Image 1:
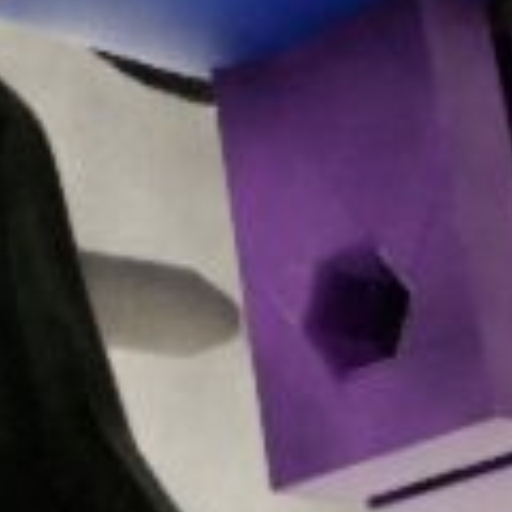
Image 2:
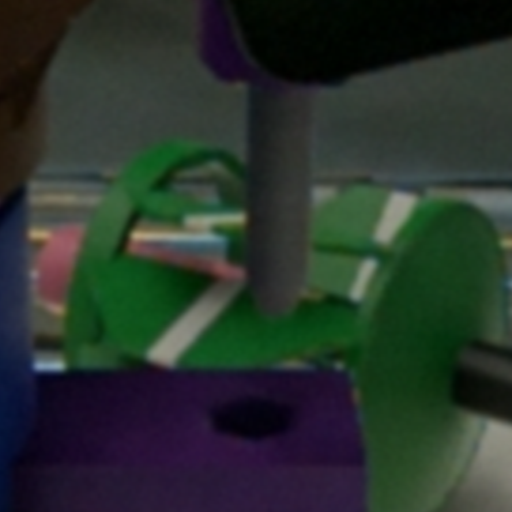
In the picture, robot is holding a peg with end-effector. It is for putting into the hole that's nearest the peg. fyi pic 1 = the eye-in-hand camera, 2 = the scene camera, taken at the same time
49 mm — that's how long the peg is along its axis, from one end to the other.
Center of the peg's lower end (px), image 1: x=226, y=321
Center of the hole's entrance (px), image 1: x=354, y=309
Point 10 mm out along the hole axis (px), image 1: x=251, y=284
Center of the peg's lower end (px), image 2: x=275, y=310
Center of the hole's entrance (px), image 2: x=251, y=414
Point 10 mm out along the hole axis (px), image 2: x=250, y=314
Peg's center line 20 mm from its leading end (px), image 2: x=281, y=105
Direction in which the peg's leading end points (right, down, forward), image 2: [0.00, 0.95, 0.31]
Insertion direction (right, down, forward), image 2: [0.02, 0.97, 0.26]
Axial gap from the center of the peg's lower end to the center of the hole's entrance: 11 mm
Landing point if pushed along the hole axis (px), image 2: x=275, y=422
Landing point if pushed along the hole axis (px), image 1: x=341, y=347
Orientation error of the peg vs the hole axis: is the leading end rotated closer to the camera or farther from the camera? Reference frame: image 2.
Farther
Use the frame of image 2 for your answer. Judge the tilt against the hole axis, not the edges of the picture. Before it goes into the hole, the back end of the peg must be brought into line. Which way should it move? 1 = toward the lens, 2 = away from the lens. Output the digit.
2
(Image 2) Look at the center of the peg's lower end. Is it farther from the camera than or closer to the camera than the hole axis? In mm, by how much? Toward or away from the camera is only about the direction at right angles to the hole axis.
Closer, 2 mm
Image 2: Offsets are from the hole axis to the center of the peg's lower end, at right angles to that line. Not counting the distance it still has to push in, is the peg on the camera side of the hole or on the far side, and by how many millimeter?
On the camera side, 2 mm.
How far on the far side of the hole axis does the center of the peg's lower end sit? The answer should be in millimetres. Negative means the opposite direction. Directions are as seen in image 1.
0
